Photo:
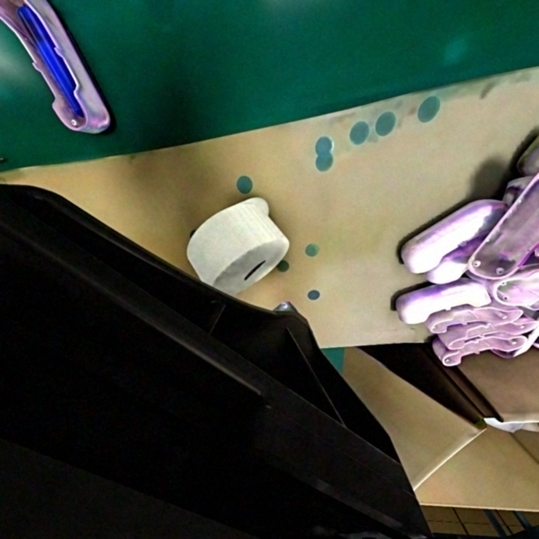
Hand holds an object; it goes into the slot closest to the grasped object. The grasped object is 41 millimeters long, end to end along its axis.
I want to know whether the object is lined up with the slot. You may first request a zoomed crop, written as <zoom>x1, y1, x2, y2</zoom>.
<zoom>220, 230, 320, 330</zoom>
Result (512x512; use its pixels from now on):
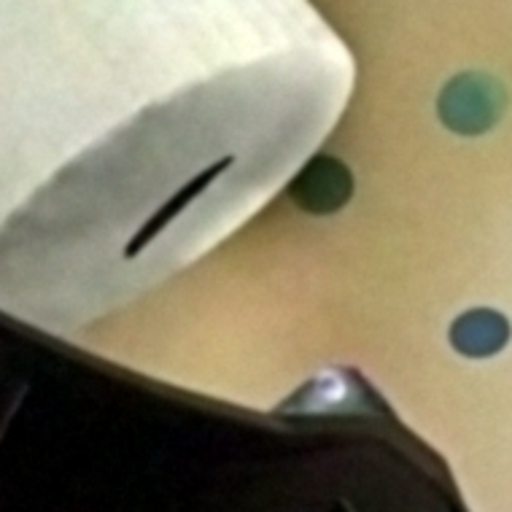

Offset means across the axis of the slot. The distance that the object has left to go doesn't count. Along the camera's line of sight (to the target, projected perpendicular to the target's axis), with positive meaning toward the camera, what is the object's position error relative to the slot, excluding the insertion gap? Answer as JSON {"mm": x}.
{"mm": -3.7}

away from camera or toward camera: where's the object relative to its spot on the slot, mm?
away from camera, 3.7 mm

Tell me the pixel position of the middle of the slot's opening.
[169, 210]

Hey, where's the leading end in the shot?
[295, 389]

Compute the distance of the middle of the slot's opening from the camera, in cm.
13.1 cm

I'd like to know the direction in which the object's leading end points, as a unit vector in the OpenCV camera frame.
[-0.59, -0.77, 0.23]

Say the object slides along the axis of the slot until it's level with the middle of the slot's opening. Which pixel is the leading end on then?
[171, 217]
